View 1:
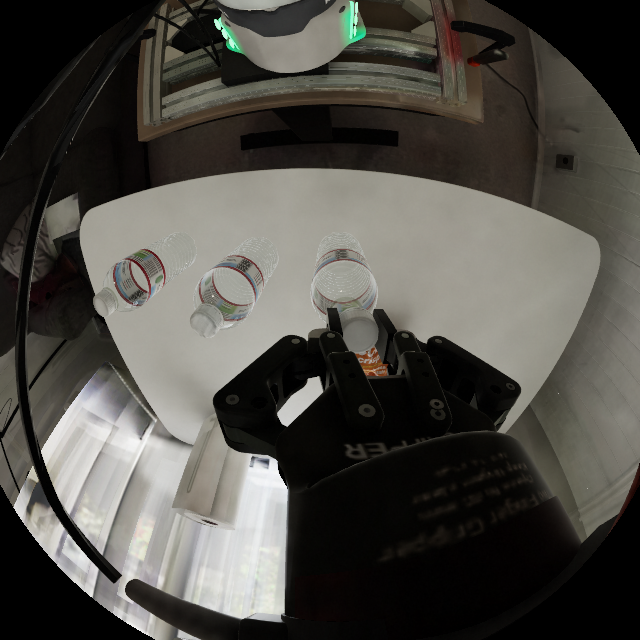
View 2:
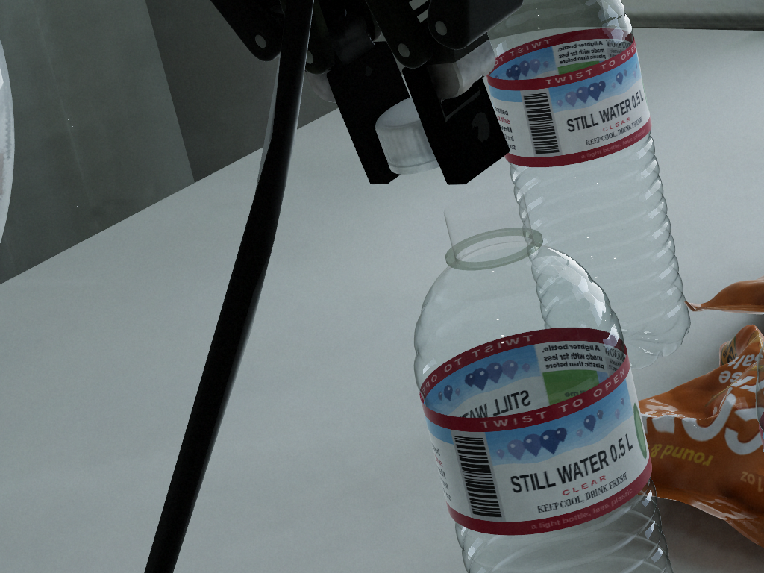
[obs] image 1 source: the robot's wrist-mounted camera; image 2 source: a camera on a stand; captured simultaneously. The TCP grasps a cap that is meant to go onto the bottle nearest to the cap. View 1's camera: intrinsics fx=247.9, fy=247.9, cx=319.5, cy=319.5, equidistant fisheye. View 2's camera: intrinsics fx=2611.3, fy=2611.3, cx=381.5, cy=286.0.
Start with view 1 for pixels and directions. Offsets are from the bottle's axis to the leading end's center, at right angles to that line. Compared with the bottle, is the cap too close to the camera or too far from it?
Too close
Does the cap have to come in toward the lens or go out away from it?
out
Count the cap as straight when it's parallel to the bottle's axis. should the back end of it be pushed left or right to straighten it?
left
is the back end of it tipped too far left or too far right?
right
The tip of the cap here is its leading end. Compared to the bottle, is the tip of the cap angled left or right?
Left.
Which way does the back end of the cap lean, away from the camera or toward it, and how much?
Toward the camera, 6 degrees.
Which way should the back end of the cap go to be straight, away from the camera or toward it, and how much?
Away from the camera, 6 degrees.
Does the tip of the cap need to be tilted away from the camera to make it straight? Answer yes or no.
no
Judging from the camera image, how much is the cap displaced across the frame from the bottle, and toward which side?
5.7 mm toward the right
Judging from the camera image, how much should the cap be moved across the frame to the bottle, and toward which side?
5.7 mm toward the left
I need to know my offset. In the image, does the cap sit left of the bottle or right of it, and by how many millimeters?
Right of it, 5.7 mm
